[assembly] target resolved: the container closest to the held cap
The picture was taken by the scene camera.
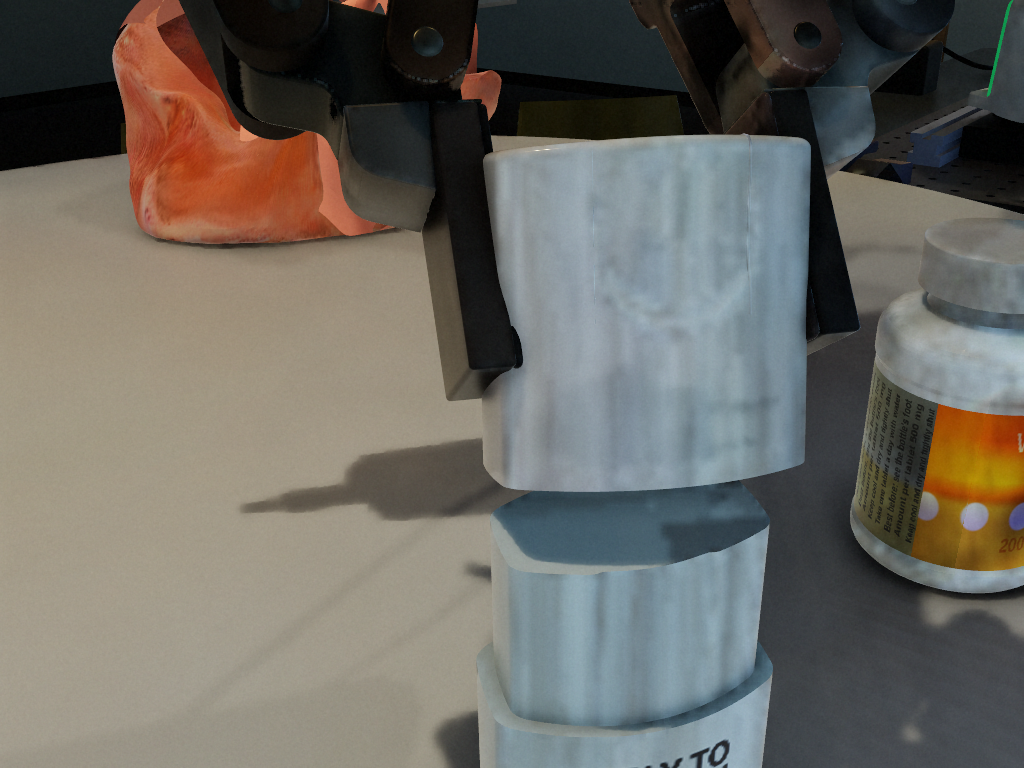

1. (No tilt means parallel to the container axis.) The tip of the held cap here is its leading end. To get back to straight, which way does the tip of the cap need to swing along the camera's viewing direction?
Away from the camera
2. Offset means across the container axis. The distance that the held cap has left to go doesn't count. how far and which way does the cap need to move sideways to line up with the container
1.7 mm left
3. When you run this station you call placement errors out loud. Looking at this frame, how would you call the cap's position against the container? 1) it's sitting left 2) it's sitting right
2
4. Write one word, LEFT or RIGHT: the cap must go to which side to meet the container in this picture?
LEFT
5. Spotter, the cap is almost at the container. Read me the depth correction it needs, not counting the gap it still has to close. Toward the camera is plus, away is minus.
+3.7 mm
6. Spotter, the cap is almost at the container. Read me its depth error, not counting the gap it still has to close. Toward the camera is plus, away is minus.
-3.7 mm
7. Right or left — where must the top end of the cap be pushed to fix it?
It must be pushed to the right.
